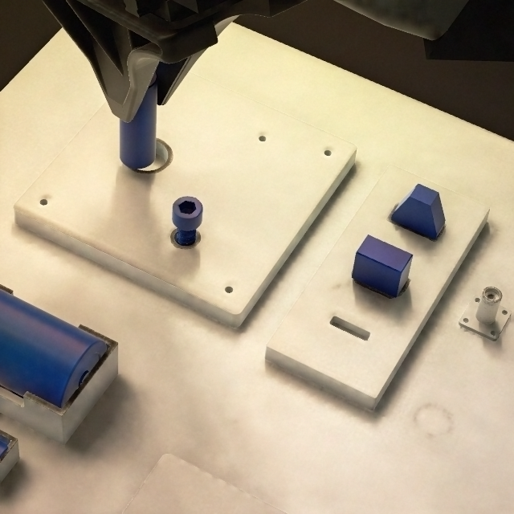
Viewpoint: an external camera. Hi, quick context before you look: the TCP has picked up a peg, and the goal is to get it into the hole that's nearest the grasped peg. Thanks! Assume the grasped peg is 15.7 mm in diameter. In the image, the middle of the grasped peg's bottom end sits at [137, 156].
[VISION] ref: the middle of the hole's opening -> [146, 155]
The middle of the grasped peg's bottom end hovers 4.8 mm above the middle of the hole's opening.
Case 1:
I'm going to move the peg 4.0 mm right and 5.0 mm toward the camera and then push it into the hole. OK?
No. That move goes the wrong way. Move the peg 4.0 mm right and 5.0 mm away from the camera. Then slide it straight in.
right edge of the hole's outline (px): [168, 155]
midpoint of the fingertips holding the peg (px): [141, 108]
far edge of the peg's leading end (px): [137, 142]
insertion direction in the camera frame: [-0.07, 0.62, 0.78]
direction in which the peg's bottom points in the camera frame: [-0.07, 0.61, 0.79]
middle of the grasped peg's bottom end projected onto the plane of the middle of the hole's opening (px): [137, 163]
